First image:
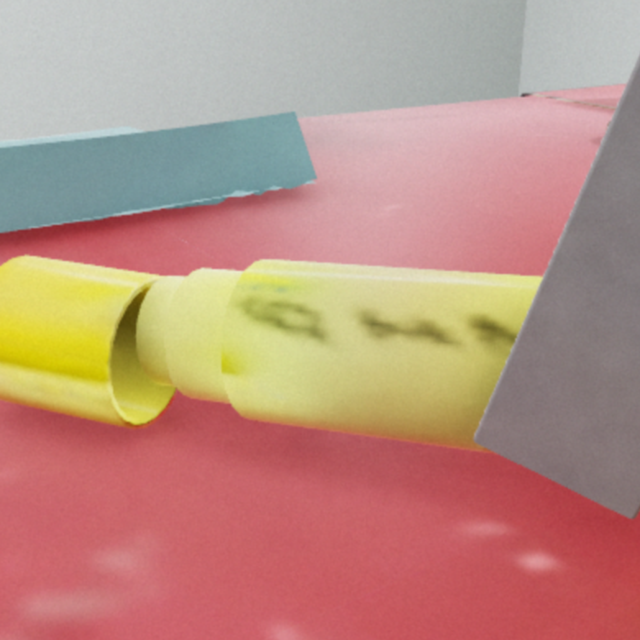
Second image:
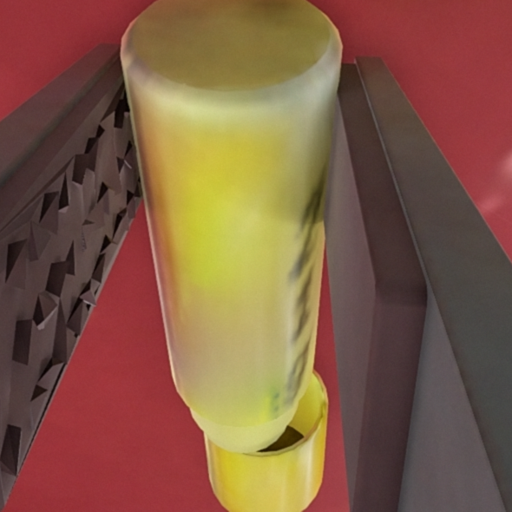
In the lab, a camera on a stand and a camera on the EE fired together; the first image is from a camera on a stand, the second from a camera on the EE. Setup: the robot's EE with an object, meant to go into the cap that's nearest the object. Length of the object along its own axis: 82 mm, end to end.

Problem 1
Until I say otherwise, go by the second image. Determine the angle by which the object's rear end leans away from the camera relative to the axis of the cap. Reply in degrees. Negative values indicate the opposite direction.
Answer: -5

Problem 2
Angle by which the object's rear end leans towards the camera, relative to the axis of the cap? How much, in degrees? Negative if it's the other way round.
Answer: 5

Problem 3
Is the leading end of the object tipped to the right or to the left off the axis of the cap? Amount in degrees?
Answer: Left, 1°

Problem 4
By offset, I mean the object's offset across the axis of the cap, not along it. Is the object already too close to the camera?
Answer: Yes

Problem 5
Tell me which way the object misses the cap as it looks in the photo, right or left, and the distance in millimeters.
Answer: Left, 4 millimeters
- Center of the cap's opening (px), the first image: [150, 352]
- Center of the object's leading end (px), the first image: [168, 330]
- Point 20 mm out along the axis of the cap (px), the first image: [267, 374]
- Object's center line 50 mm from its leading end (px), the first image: [479, 361]
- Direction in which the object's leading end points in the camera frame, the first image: [-0.92, -0.10, 0.37]
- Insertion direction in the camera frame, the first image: [-0.93, -0.16, 0.32]
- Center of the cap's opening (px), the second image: [264, 401]
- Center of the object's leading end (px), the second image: [244, 408]
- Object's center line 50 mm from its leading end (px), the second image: [238, 230]
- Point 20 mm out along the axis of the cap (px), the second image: [263, 334]
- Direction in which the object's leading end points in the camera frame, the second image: [-0.03, 0.72, 0.70]
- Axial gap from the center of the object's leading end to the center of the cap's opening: 1 mm
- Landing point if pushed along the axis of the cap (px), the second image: [244, 412]
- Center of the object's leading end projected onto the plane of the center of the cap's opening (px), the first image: [162, 329]

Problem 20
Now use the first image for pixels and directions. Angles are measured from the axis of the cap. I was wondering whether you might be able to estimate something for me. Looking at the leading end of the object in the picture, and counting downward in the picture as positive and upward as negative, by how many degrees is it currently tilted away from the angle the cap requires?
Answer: +3°

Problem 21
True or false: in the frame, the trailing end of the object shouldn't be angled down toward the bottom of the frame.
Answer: False
